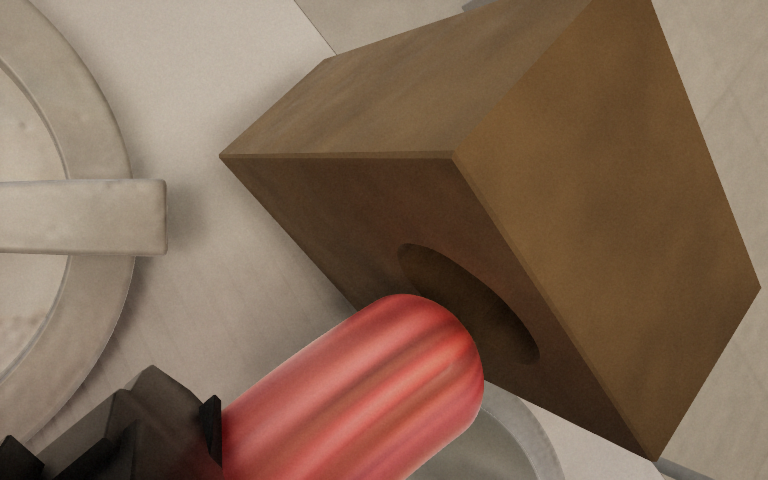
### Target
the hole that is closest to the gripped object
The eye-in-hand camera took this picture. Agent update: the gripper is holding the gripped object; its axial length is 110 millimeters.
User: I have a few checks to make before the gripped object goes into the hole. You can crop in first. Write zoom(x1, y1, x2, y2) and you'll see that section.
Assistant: zoom(270, 130, 620, 480)
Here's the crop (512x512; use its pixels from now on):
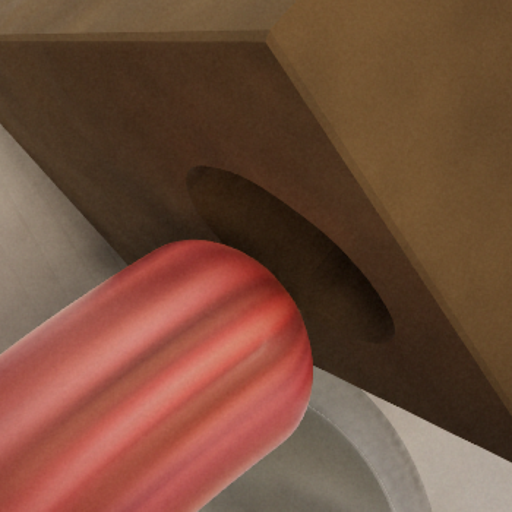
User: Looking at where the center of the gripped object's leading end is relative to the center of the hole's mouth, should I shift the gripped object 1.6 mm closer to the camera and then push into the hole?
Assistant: No. Swing the gripped object's tail end 3.8° right and 2.8° farther from the camera, pivoting on its leading end. Then make that move, and guide it straight in.
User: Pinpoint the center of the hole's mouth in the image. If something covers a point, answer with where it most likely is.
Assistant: [284, 256]
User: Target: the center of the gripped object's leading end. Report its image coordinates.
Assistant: [265, 277]
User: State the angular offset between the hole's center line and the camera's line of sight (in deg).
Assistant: 72.3°
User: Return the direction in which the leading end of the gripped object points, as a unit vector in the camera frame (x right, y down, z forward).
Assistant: [0.69, -0.65, 0.33]
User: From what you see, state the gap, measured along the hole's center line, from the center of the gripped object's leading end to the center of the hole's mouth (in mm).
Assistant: 3.0 mm
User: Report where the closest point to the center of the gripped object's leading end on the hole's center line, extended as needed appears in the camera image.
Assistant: [269, 275]
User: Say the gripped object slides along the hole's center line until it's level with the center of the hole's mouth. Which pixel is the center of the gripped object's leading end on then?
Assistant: [280, 258]
